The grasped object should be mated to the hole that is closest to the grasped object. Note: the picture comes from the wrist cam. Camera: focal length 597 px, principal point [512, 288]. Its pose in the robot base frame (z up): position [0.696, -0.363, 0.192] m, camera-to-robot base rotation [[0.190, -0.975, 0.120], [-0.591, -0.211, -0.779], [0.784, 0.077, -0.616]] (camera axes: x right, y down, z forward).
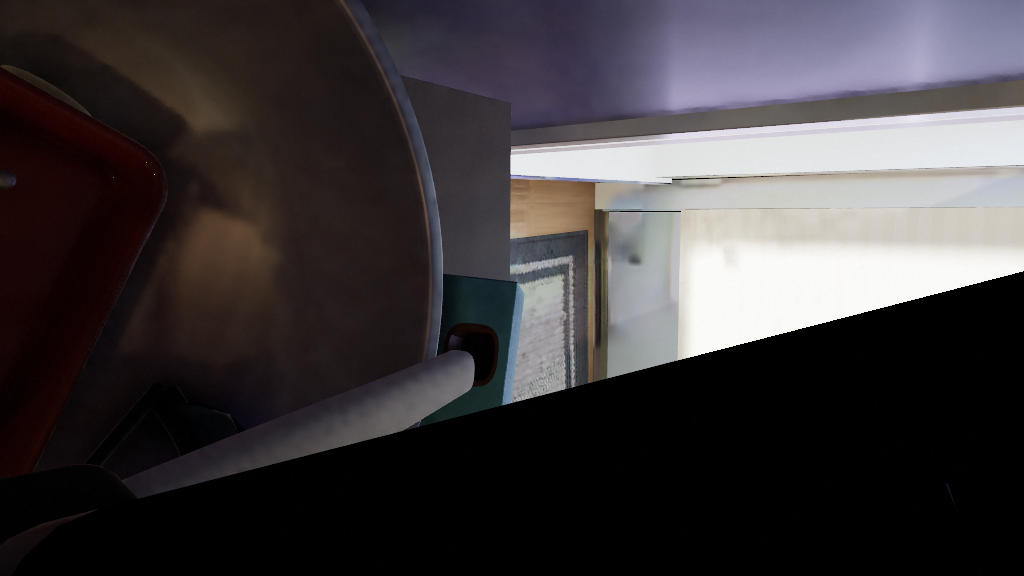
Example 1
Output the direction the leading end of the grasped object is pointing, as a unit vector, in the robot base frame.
[0.23, -0.92, -0.33]
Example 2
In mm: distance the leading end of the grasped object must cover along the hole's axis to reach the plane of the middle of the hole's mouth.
Unclear when looking along the axis: roughly 14 to 34 mm. A look from the side would settle it.
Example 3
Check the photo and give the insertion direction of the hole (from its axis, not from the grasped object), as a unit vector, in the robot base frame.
[0.00, -0.85, -0.52]
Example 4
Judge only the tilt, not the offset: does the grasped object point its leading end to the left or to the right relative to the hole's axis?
Right
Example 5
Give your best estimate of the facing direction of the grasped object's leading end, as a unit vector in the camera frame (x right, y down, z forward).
[0.33, -0.06, 0.94]
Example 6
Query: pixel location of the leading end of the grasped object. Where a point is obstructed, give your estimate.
[460, 370]
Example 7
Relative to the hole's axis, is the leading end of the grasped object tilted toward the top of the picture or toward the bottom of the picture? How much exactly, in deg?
Up, 11 deg
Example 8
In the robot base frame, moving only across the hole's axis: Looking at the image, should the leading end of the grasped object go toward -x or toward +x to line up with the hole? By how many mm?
+x, 4.6 mm
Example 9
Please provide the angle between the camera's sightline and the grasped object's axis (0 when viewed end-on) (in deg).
27 deg
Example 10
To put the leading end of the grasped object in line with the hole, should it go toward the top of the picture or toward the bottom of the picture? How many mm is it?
Up, 5.1 mm
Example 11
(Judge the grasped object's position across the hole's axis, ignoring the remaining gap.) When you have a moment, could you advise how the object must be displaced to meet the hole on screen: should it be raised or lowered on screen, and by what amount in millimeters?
Raised, 5.1 mm
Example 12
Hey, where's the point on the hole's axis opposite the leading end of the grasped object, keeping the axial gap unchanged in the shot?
[452, 351]
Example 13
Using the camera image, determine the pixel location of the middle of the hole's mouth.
[470, 354]
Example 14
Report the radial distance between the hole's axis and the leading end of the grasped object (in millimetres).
5.6 mm
